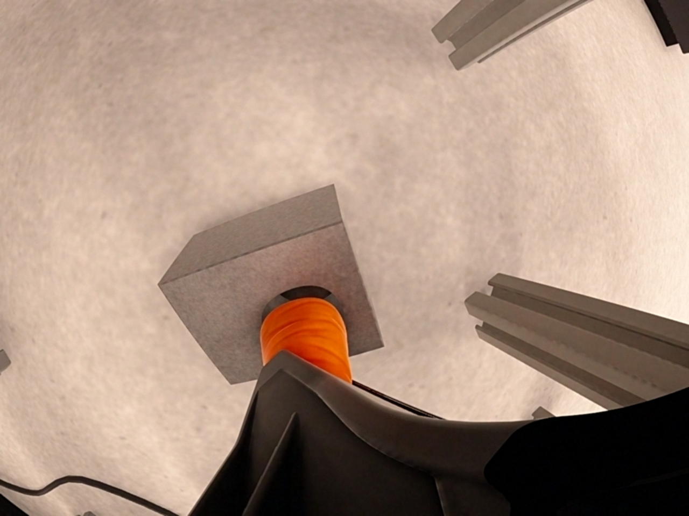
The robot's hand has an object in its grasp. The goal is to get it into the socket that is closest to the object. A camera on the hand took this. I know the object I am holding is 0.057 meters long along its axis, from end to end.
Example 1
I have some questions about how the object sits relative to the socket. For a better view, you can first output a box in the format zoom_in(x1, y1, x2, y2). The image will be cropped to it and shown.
zoom_in(240, 230, 400, 390)
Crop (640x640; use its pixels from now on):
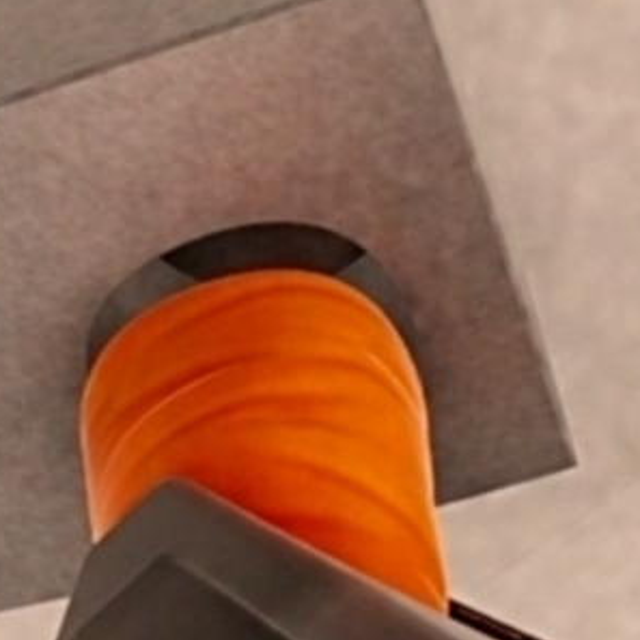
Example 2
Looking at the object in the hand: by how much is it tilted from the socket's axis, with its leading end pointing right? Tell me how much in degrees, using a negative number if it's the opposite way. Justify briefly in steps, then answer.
Leading end at (252,404)
10 mm back along its center line: (257,475)
If it were straight, that would be at (251,480)
The difference has a component of 5.5 px right
At about 11.67 px/mm, that's 5.5 / 11.67 = 0.5 mm
Its back end leans asin(0.5 / 10) = 3° that way, so its leading end points left
=> -3
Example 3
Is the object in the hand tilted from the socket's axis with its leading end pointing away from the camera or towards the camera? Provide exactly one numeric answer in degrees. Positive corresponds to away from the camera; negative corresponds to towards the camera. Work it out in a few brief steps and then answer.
Leading end at (252,404)
10 mm back along its center line: (257,475)
If it were straight, that would be at (251,480)
The difference has a component of 4.8 px towards the camera
At about 8.15 px/mm, that's 4.8 / 8.15 = 0.6 mm
Its back end leans asin(0.6 / 10) = 3° that way, so its leading end points away from the camera
=> 3
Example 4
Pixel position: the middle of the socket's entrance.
(253,362)
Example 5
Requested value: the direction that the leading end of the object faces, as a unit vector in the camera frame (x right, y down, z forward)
[-0.14, -0.42, 0.90]
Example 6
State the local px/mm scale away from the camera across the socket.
8.0
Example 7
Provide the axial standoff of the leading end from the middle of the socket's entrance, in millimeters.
5.8 mm
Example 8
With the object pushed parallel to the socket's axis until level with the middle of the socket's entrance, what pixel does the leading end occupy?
(253,364)
